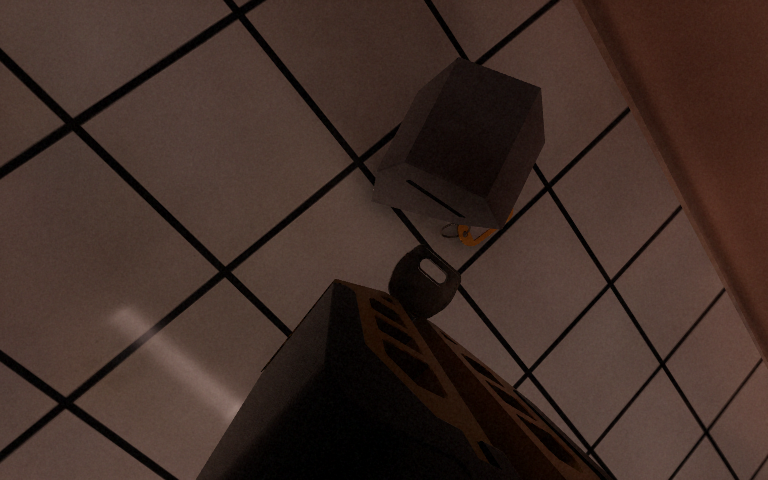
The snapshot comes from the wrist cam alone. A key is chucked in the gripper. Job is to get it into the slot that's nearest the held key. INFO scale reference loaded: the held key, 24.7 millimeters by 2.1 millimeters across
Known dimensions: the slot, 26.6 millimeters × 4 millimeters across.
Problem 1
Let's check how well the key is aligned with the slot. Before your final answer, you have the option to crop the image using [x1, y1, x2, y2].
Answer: [350, 120, 590, 360]
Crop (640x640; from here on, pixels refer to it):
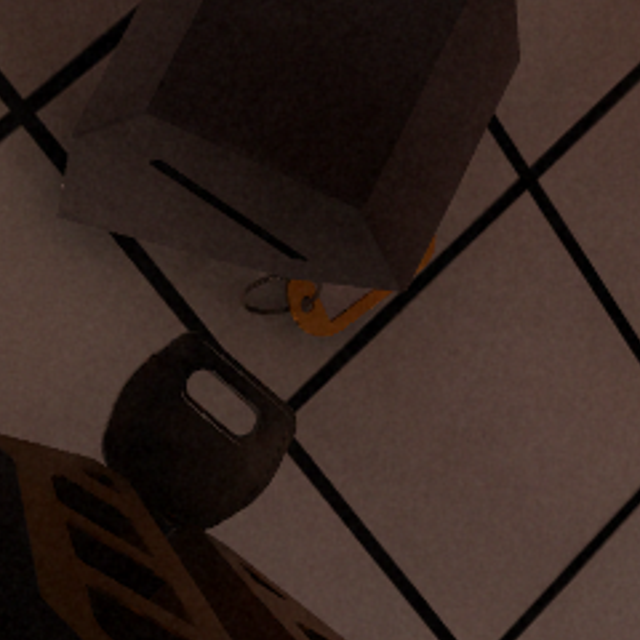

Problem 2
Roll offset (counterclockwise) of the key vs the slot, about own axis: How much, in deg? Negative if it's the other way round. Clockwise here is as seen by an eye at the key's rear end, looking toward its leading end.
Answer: 17

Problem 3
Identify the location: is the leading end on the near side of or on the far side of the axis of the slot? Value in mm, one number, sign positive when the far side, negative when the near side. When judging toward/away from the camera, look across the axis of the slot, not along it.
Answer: 7

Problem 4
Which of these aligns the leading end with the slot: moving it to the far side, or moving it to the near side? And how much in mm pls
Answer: Near side, 7 mm

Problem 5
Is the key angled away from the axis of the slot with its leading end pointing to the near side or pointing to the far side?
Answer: Far side

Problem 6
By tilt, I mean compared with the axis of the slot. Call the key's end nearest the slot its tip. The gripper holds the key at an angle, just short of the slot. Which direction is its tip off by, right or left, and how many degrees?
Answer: Right, 13 degrees

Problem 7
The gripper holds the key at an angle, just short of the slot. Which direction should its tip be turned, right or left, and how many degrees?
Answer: Left, 13 degrees

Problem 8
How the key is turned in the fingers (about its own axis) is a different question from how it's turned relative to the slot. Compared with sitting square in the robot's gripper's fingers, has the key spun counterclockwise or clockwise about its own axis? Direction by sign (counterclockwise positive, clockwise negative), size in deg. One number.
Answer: 9
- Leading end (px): (247, 370)
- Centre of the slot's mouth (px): (231, 213)
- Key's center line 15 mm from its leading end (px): (179, 454)
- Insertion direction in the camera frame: [0.46, -0.89, 0.05]
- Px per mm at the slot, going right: 7.5
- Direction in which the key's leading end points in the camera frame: [0.64, -0.76, 0.06]
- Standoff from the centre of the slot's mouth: 17 mm
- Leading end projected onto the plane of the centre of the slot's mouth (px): (302, 260)
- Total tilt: 13 deg
